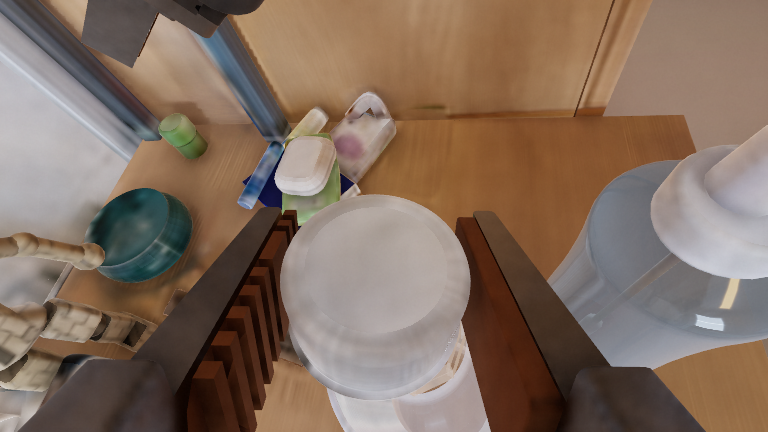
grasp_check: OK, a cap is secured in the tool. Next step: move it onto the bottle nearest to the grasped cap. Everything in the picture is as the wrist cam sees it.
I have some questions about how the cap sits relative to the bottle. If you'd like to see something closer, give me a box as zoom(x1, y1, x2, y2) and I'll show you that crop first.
zoom(260, 132, 560, 432)
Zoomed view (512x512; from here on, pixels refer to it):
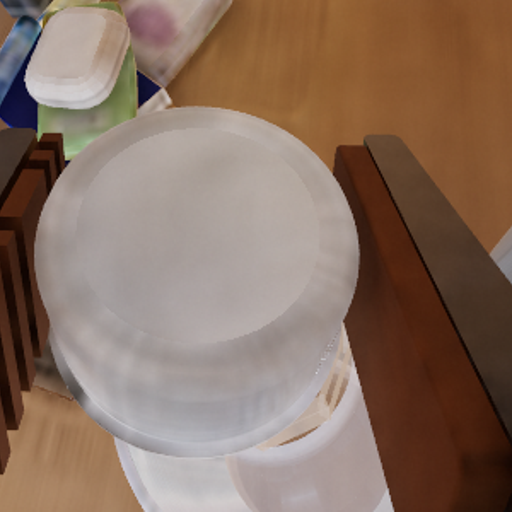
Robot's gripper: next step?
Swing the cap's back end 12° to the left and 7° toward the bottom of the picture, pivoting on its leading end. Shift the cap 4.2 mm to the right. Then push it straight on.
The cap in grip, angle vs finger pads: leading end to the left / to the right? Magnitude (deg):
1° left
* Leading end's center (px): x=195, y=302
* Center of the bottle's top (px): x=248, y=328
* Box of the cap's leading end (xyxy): [51, 183, 337, 460]
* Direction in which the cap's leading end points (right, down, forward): [-0.04, 0.60, 0.80]
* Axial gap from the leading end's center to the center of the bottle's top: 11.1 mm
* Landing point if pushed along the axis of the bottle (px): x=213, y=328
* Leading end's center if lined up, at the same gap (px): x=235, y=303
